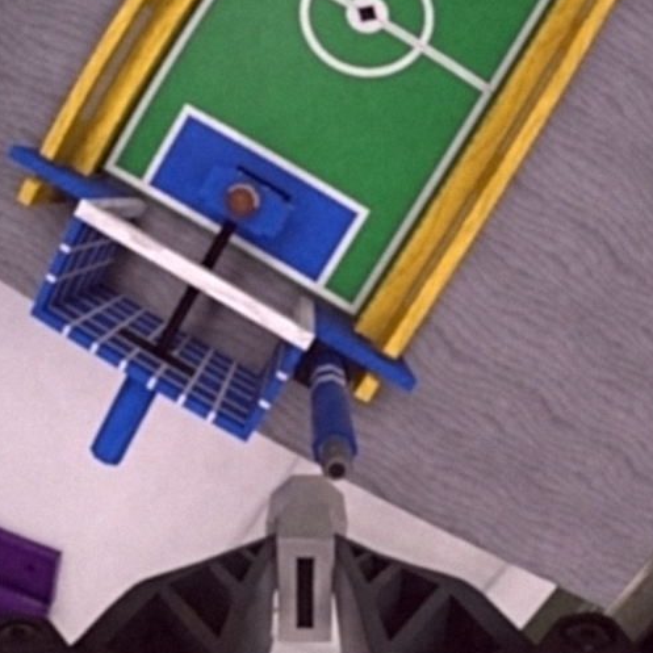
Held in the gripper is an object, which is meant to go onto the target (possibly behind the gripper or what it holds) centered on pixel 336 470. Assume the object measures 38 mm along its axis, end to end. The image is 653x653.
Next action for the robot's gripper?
Swing the object's back end 7° away from the camera, pivoting on its leading end. Move the object 7.3 mm right. Then slide it straight on.
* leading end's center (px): [307, 507]
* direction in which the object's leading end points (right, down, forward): [0.01, -0.11, 0.99]
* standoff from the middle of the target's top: 19.1 mm
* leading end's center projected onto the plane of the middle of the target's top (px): [307, 470]
